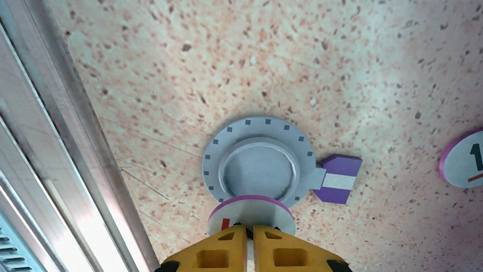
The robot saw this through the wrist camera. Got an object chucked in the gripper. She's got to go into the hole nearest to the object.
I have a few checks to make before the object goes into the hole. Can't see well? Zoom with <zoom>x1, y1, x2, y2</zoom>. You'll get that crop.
<zoom>130, 92, 310, 272</zoom>
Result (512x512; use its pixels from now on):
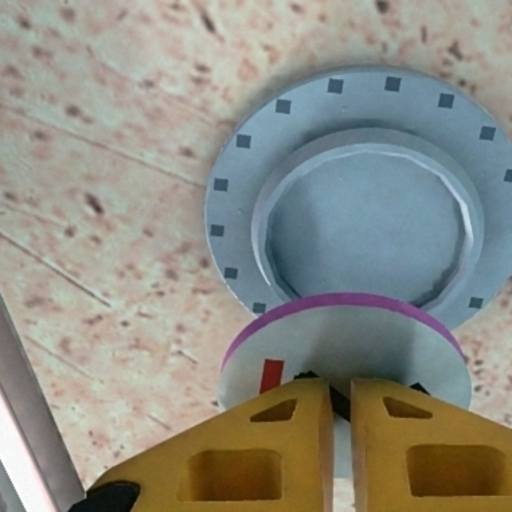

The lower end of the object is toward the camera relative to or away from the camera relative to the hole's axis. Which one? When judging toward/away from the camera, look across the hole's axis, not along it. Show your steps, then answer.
Leading end at [343, 383], hole at [368, 245]
Gap along the axis ≈ 30.8 mm
Pushed straight in, it lands at [339, 271]
Its miss has a component of 24.3 px away from the camera
Scale that way ≈ 4.03 px/mm
Offset = 24.3 / 4.03 = 6.0 mm
Final answer: away

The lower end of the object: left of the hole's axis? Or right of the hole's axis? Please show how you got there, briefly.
Leading end at [343, 383], hole at [368, 245]
Gap along the axis ≈ 30.8 mm
Pushed straight in, it lands at [339, 271]
Its miss has a component of 30.8 px left
Scale that way ≈ 4.73 px/mm
Offset = 30.8 / 4.73 = 6.5 mm
Final answer: left

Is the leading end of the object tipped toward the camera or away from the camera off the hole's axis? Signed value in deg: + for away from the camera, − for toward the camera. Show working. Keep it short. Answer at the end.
If it were straight, the object would be seen about 45° from end-on
It's seen about 51° from end-on
Its rear end leans 51 - 45 = 6° away from the camera, so its leading end points toward the camera
Final answer: -6

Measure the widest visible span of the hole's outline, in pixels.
203 px

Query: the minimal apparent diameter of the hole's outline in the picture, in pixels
171 px

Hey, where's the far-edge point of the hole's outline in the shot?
[373, 326]

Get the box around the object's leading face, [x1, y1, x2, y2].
[221, 290, 466, 460]

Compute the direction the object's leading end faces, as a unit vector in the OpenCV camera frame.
[0.00, -0.45, 0.89]

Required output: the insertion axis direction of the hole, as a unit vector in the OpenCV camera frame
[0.02, -0.35, 0.93]
